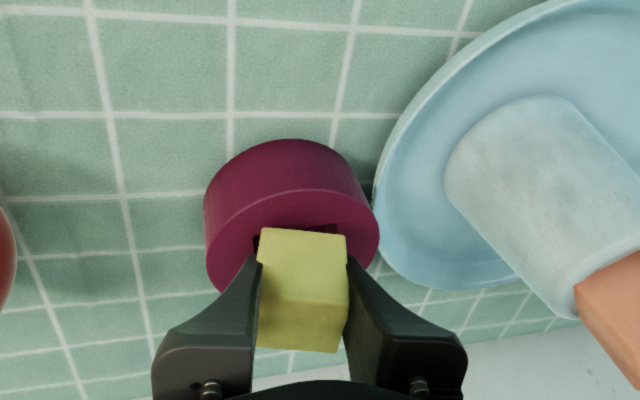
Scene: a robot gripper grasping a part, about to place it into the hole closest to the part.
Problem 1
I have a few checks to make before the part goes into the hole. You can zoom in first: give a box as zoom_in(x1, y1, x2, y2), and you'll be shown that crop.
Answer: zoom_in(160, 100, 380, 320)
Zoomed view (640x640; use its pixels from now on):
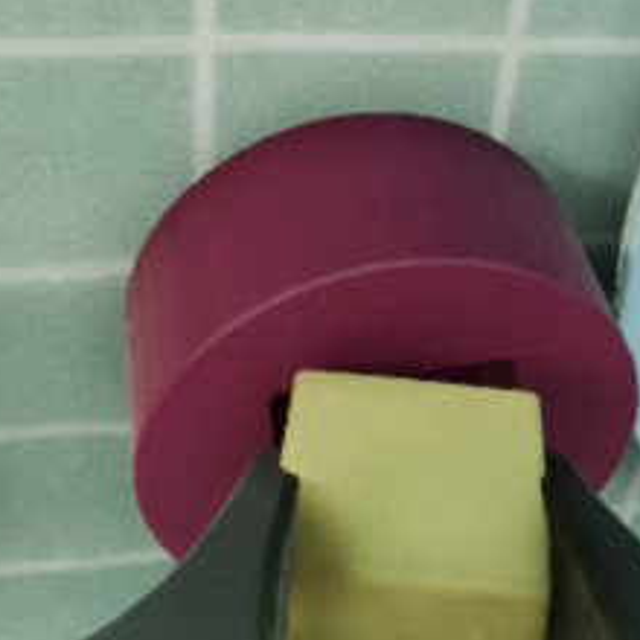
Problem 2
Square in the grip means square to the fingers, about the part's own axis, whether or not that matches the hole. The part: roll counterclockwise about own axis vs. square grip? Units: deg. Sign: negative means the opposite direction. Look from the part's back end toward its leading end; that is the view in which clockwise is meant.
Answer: 0.8
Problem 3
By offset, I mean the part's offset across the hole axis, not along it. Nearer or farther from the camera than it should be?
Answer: nearer
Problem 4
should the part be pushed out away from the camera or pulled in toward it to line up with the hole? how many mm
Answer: pushed out away from the camera, 7 mm
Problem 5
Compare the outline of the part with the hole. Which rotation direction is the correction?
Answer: Counterclockwise
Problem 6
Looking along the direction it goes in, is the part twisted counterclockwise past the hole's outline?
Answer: No.
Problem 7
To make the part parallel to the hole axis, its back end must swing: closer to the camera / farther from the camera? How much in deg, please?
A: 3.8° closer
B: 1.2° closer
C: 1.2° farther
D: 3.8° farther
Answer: D
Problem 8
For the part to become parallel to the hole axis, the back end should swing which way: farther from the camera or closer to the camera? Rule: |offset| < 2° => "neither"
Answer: Farther
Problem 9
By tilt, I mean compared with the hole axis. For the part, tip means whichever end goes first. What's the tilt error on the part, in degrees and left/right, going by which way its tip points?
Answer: 14.3° right
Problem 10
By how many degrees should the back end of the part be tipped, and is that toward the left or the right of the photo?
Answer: 14.3°, toward the right.
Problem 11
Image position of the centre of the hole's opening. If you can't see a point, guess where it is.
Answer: (396, 457)
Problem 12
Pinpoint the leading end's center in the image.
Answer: (409, 463)
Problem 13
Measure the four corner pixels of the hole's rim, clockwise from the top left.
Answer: (267, 394), (517, 355), (507, 510), (286, 550)
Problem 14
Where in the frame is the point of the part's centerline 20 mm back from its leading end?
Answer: (400, 574)
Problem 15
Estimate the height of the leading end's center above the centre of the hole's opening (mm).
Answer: 8
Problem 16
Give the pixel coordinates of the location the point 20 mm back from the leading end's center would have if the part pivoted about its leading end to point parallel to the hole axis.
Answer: (438, 573)
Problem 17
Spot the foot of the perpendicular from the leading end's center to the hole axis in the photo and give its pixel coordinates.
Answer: (406, 494)
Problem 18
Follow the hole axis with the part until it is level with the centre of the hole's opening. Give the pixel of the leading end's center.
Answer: (399, 426)
